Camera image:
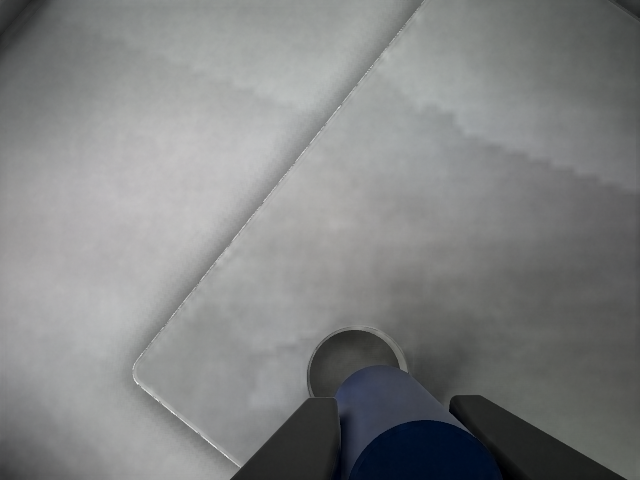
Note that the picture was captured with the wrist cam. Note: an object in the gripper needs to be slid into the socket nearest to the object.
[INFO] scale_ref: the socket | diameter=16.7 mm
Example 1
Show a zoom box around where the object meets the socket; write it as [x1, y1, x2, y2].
[240, 200, 520, 480]
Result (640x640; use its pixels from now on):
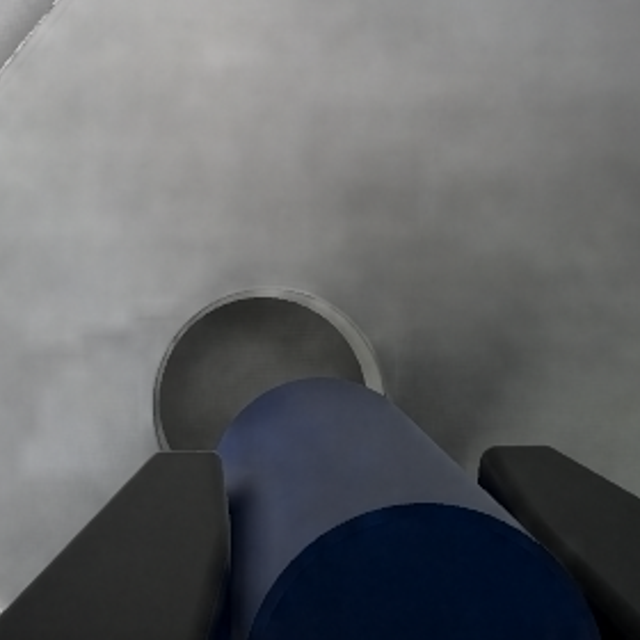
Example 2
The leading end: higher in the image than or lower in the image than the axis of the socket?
Lower
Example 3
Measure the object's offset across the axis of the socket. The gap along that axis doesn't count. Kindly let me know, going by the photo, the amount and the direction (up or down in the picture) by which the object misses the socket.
Down, 5.9 mm
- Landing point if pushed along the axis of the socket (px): (318, 487)
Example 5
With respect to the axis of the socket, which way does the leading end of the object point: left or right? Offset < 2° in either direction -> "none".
none
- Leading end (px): (321, 490)
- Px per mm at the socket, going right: 13.7
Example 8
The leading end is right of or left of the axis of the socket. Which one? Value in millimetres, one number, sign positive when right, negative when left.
3.5
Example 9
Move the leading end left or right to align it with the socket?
Left
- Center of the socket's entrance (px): (269, 405)
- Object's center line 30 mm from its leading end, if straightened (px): (358, 528)
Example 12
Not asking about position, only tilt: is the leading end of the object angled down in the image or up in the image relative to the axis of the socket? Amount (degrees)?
Up, 6°
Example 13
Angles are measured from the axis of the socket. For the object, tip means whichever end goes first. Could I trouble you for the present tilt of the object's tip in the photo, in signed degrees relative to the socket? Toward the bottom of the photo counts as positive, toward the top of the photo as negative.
-6°
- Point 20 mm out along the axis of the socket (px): (281, 412)
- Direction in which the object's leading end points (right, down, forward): [-0.01, 0.05, 1.00]
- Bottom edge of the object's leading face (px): (321, 604)
